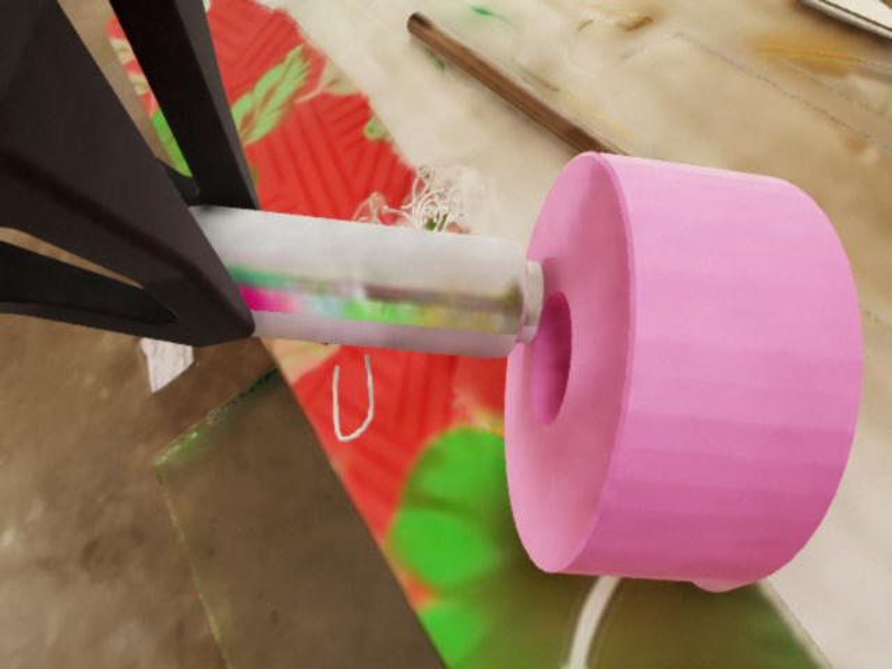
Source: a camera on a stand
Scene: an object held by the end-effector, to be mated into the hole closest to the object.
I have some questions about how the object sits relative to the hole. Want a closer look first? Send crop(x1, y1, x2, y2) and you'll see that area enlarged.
crop(90, 40, 580, 530)
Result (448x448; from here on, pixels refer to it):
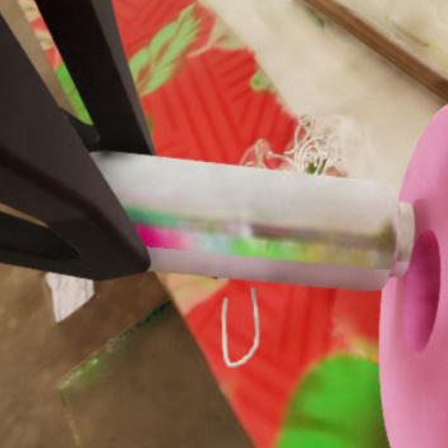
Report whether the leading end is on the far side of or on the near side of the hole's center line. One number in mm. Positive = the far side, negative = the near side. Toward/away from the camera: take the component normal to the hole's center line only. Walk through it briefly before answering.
Leading end at (404, 240), hole at (420, 291)
Gap along the axis ≈ 2.3 mm
Pushed straight in, it lands at (413, 241)
Its miss has a component of 12.3 px to the far side
Scale that way ≈ 1.16 px/mm
Offset = 12.3 / 1.16 = 10.6 mm
=> 10.6
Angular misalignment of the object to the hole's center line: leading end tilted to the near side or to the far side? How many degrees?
0°
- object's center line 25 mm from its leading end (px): (299, 229)
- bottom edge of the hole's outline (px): (413, 353)
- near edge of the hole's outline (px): (439, 296)
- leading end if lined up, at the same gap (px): (410, 290)
